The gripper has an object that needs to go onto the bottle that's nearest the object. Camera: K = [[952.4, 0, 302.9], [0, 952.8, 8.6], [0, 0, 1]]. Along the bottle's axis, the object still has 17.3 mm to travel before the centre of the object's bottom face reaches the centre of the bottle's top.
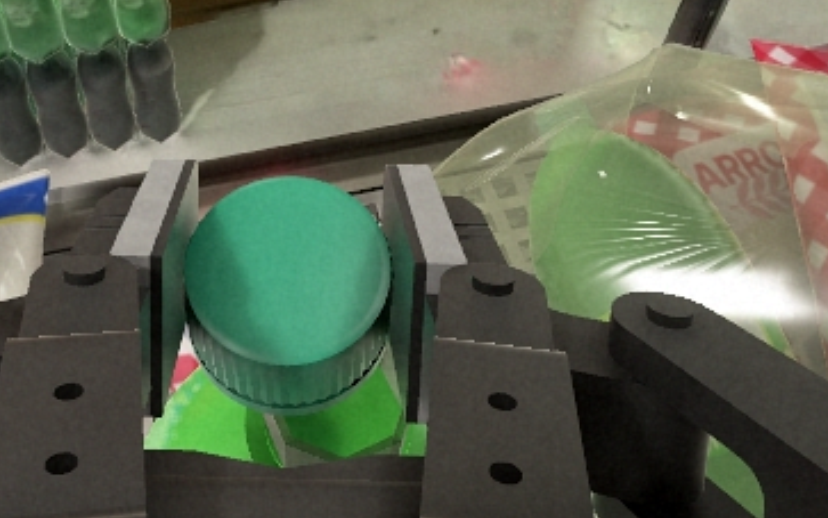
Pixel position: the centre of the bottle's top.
(341, 384)

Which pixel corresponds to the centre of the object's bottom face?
(289, 313)

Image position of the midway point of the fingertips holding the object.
(290, 235)

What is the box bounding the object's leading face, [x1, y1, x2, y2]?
[188, 224, 389, 415]

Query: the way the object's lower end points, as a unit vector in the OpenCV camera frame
[0.01, 0.68, 0.73]

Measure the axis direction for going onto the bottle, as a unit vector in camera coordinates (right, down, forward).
[0.00, 0.70, 0.71]

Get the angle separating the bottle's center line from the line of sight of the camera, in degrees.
23

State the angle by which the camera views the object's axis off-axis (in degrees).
25

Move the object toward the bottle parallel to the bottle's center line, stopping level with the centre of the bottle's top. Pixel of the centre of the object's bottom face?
(290, 361)

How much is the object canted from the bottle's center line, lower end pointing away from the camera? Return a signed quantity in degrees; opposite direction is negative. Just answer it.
1

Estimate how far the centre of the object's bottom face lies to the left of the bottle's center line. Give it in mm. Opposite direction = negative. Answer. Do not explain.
8.6

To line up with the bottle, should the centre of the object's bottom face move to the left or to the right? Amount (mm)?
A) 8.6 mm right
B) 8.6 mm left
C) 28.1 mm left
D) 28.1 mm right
A

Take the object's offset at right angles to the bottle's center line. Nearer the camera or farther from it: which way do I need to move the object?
Nearer the camera.
